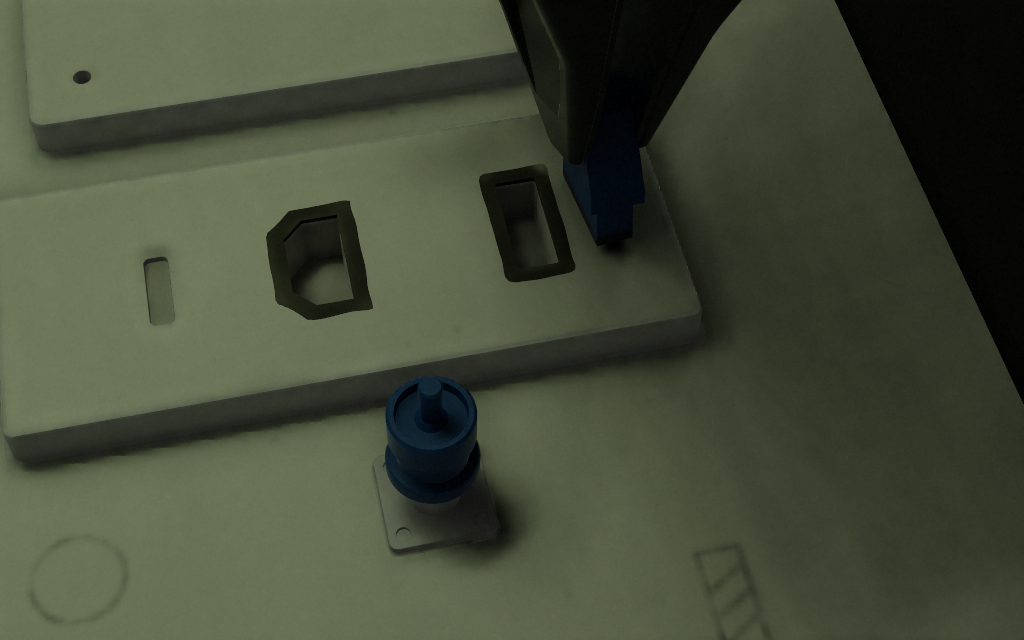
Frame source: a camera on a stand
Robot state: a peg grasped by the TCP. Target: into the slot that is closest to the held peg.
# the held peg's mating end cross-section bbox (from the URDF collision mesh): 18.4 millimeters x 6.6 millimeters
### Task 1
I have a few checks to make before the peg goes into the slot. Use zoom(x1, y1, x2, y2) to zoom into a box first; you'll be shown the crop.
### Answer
zoom(420, 30, 770, 380)
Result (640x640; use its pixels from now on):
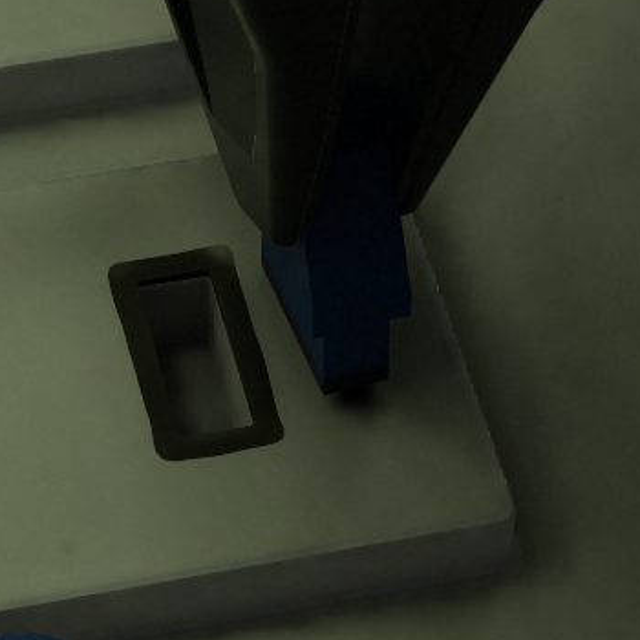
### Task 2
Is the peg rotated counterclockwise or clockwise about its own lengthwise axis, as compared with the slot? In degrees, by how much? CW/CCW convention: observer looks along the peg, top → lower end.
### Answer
counterclockwise, 5°
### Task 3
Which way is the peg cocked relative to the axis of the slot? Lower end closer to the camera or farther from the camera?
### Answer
closer
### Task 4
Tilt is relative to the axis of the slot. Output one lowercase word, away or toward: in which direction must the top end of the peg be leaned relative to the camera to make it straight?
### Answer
toward
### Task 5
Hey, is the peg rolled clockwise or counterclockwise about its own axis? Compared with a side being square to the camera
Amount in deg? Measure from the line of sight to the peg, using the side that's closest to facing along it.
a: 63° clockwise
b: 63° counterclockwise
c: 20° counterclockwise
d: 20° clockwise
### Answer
c
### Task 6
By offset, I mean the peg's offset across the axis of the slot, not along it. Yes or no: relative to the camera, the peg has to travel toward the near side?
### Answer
Yes
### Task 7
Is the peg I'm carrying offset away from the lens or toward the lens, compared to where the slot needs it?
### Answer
It's offset away from the lens.
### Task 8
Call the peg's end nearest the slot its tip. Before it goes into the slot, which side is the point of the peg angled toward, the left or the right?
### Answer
It's angled toward the right.
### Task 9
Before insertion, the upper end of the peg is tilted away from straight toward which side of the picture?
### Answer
Left
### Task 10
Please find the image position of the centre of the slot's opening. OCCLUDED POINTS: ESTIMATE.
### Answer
[195, 351]
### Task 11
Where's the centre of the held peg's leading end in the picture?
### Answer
[323, 321]
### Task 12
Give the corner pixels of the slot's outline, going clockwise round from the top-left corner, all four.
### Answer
[135, 280], [210, 268], [256, 425], [179, 438]
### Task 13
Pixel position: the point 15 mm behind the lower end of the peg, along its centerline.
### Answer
[325, 207]
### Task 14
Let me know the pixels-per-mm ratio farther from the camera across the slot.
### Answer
8.3
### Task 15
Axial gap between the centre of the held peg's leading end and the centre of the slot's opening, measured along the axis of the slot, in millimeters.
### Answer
1.2 mm
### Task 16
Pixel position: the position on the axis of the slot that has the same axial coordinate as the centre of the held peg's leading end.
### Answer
[195, 344]
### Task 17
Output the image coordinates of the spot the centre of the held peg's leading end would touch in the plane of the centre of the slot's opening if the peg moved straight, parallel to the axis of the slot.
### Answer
[323, 328]
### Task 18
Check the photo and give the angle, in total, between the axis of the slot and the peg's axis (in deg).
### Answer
6°
